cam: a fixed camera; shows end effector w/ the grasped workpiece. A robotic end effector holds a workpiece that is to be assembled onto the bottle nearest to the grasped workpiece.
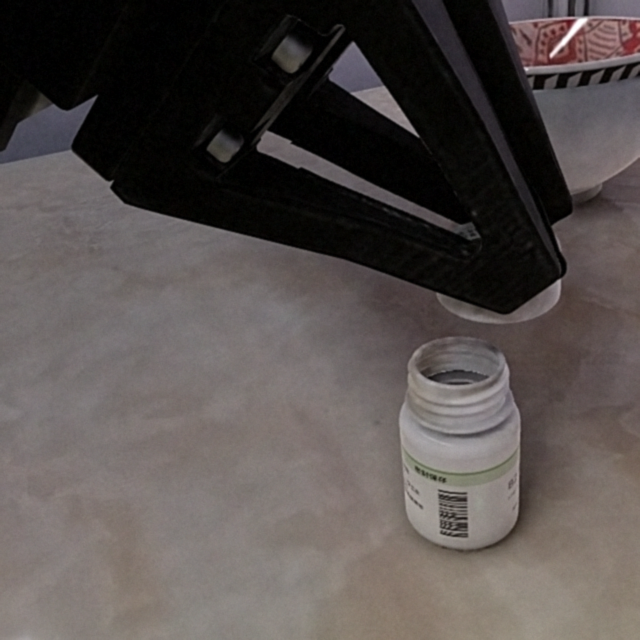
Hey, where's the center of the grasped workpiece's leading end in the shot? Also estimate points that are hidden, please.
(497, 290)
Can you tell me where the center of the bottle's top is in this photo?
(456, 360)
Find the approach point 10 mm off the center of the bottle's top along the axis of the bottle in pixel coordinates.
(455, 323)
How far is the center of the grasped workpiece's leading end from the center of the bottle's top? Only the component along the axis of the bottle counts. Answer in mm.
19 mm
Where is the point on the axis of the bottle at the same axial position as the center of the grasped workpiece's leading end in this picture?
(454, 290)
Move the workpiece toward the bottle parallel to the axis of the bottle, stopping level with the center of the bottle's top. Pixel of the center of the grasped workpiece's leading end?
(496, 361)
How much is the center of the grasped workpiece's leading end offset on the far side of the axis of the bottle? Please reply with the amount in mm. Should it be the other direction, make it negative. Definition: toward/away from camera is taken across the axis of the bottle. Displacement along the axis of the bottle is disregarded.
-1
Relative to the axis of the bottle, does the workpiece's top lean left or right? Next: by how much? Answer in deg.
1° right
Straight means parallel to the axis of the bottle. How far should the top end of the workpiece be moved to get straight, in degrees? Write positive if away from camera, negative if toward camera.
+4°
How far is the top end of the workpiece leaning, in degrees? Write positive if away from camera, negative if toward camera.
-4°
